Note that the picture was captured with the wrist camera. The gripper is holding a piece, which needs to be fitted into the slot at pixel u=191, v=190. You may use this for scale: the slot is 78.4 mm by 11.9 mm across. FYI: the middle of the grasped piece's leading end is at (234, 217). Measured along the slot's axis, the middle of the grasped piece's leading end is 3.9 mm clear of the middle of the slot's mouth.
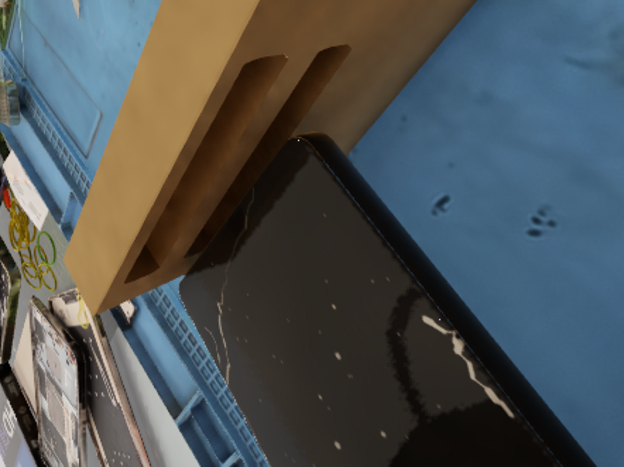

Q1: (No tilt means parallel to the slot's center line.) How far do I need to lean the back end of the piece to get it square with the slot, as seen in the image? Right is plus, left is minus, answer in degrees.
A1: 3°
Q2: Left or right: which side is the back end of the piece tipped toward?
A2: Left
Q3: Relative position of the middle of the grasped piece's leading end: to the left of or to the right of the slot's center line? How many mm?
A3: right, 4.7 mm
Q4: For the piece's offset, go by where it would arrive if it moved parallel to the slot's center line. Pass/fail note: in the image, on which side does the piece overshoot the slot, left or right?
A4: Right
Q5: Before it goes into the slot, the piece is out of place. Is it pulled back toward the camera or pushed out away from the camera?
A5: Pushed out
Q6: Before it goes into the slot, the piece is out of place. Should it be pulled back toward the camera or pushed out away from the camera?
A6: Pulled back
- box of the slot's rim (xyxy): [121, 52, 292, 286]
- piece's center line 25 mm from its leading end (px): (290, 303)
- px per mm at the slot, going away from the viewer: 1.7
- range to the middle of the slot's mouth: 12.0 cm
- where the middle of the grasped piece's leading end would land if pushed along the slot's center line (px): (226, 205)
